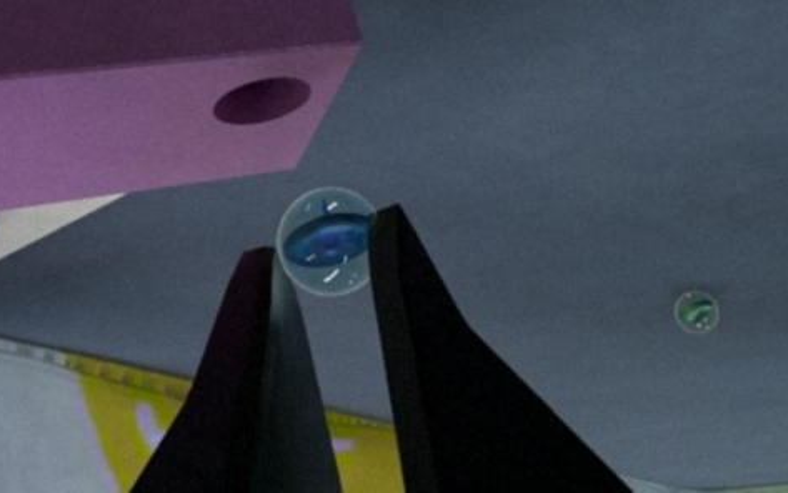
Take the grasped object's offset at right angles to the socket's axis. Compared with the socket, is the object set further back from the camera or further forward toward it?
Further forward
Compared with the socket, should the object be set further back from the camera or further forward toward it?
Further back
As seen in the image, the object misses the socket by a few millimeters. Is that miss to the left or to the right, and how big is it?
To the right, 4.4 mm
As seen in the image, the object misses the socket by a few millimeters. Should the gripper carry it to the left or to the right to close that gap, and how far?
To the left, 4.4 mm
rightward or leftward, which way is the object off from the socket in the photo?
rightward
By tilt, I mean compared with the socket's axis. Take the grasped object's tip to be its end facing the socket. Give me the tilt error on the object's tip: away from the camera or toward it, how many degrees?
Away from the camera, 16°
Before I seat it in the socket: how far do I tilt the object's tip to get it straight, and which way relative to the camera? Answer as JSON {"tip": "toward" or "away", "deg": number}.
{"tip": "toward", "deg": 16}
